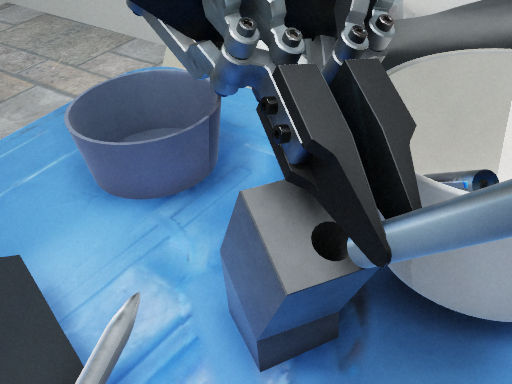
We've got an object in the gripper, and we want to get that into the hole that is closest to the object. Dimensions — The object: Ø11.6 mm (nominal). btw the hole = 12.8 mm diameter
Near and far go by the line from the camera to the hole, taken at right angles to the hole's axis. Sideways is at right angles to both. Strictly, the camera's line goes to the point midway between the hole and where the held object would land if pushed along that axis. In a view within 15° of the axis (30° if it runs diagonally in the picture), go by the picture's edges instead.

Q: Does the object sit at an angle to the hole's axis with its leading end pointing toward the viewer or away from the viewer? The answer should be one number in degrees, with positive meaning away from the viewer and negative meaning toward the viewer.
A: 4.9
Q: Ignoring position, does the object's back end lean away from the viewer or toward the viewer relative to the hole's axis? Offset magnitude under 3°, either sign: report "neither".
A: Toward
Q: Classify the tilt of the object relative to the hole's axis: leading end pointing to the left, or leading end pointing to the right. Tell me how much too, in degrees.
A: 18.9° left
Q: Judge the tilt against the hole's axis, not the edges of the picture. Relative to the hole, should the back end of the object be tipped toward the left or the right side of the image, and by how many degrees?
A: Toward the left side, 18.9 degrees
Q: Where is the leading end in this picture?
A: (364, 248)
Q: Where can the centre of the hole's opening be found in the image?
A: (332, 241)
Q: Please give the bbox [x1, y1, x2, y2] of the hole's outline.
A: [311, 221, 353, 261]
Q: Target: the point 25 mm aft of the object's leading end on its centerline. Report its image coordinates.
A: (420, 232)
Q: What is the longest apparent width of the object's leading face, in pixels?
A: 41
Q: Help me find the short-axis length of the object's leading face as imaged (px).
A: 33
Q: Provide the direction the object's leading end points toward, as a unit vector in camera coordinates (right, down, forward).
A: [-0.39, 0.23, 0.89]
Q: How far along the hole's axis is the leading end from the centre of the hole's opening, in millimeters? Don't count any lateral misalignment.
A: 3.7 mm
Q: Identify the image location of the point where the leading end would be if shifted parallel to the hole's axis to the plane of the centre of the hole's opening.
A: (360, 253)
